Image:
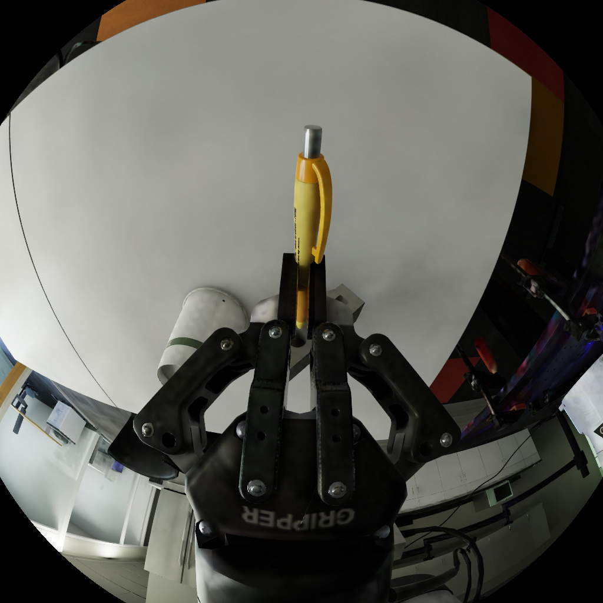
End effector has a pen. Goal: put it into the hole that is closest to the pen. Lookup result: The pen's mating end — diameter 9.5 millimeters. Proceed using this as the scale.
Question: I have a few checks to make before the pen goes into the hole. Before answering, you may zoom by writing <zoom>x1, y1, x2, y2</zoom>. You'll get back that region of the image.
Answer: <zoom>250, 280, 350, 380</zoom>
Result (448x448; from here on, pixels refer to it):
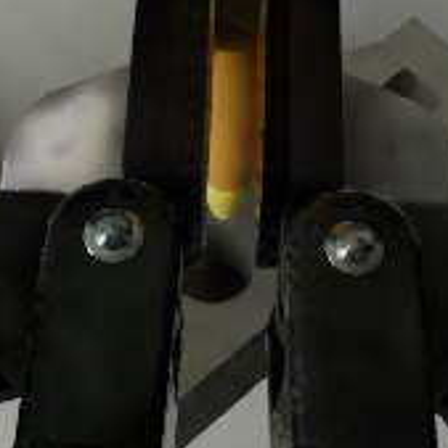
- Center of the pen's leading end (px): [224, 208]
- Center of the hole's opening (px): [211, 263]
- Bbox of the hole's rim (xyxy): [168, 224, 254, 302]
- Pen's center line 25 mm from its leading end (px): [229, 135]
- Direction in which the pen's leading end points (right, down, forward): [-0.03, 0.52, 0.85]
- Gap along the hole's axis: 13.0 mm
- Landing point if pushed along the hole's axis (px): [223, 240]
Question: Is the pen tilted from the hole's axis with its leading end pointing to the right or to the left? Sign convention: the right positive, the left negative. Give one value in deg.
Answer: -1
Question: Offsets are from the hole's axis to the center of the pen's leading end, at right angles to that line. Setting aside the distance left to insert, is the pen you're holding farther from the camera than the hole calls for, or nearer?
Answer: Farther
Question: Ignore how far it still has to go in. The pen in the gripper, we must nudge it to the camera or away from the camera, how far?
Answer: To the camera, 4.5 mm.
